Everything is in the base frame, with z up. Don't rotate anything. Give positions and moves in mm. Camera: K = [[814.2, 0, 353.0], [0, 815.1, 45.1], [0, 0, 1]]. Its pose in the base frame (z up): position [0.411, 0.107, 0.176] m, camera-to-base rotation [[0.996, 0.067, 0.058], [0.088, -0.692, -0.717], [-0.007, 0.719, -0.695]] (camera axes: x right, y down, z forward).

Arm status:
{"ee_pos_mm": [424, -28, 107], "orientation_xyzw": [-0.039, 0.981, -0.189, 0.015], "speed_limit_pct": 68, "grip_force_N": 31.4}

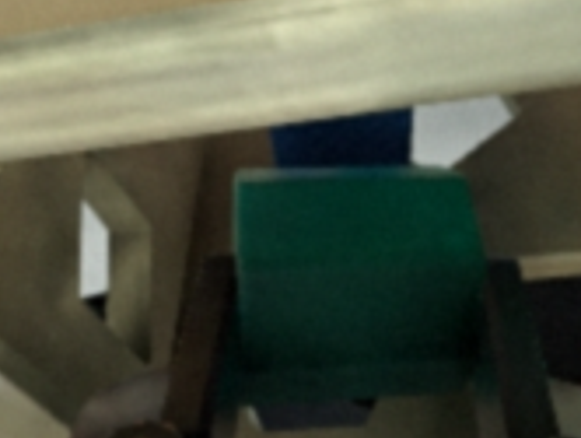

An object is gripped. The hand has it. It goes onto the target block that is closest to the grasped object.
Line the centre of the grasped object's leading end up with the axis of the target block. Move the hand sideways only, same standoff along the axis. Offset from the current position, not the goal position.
[1, 0, 0]
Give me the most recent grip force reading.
31.4 N
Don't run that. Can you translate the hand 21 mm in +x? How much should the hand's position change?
[21, 0, 0]
